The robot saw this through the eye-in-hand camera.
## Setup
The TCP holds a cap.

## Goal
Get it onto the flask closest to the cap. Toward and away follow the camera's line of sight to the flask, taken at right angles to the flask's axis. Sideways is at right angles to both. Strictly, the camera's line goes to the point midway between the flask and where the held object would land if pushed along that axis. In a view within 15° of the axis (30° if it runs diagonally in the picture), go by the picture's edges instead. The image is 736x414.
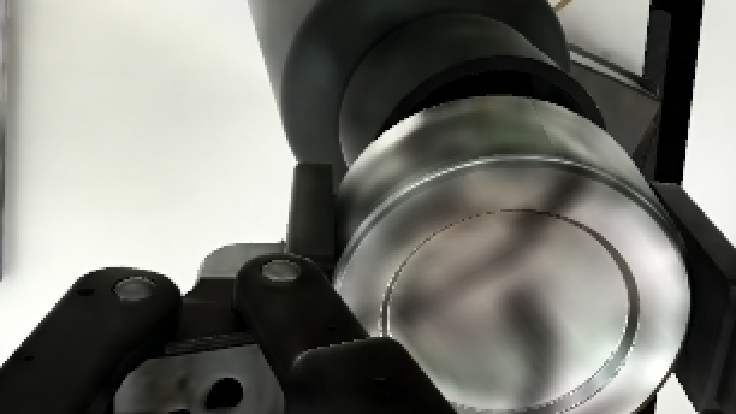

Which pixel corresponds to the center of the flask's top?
(489, 176)

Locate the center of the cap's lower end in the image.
(486, 243)

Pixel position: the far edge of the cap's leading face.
(563, 355)

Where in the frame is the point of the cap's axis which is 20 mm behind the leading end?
(506, 312)

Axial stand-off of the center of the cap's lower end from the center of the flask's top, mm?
17.4 mm

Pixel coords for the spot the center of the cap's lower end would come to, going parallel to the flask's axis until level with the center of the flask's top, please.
(457, 198)

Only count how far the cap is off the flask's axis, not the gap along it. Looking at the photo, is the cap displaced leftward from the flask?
Yes

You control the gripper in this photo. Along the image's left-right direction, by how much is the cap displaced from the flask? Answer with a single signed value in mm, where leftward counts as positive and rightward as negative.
+7.5 mm

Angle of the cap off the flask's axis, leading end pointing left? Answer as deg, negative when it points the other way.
-9
